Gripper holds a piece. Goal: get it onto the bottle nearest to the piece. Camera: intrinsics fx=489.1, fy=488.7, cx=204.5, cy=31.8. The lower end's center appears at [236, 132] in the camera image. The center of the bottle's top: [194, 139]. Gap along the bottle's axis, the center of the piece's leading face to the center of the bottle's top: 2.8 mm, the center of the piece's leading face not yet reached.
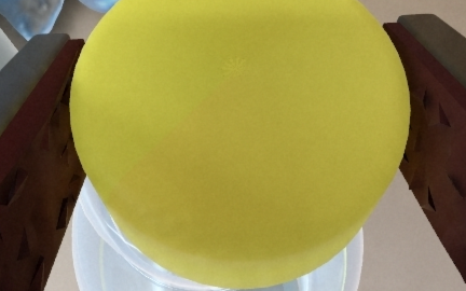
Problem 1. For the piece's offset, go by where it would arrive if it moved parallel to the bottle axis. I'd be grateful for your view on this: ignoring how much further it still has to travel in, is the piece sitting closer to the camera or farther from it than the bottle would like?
closer
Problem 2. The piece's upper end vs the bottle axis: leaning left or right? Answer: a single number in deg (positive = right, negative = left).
2
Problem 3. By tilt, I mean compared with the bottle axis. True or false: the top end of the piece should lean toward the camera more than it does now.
True
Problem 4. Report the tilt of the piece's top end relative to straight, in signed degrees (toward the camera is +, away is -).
-3°
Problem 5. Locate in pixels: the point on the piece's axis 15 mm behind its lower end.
[236, 79]
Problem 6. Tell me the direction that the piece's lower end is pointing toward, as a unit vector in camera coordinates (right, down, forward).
[0.05, 0.59, 0.81]
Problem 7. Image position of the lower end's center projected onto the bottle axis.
[192, 131]
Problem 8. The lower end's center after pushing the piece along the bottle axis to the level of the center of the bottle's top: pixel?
[236, 139]
